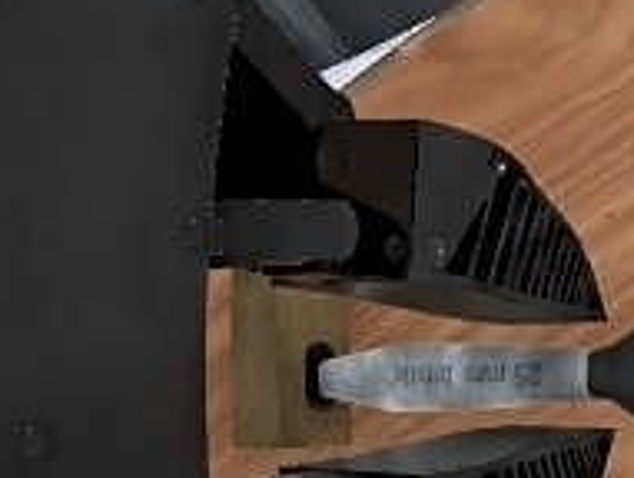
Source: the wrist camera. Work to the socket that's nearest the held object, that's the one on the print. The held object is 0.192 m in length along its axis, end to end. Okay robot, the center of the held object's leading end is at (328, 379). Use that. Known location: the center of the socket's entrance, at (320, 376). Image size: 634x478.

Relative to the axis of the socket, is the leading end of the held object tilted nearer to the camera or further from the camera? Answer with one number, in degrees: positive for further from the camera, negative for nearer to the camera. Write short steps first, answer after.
If it were straight, the held object would be seen about 39° from end-on
It's seen about 33° from end-on
Its back end leans 39 - 33 = 6° nearer to the camera, so its leading end points further from the camera
Answer: 6

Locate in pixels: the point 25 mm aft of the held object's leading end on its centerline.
(384, 378)

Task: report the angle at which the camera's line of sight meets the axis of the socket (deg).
39

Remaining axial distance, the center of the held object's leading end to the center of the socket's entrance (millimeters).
3.1 mm

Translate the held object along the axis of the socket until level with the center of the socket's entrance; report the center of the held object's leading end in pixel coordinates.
(321, 379)

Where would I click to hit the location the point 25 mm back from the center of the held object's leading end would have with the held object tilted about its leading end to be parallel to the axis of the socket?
(392, 377)

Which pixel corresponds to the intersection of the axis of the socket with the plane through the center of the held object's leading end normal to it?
(327, 376)
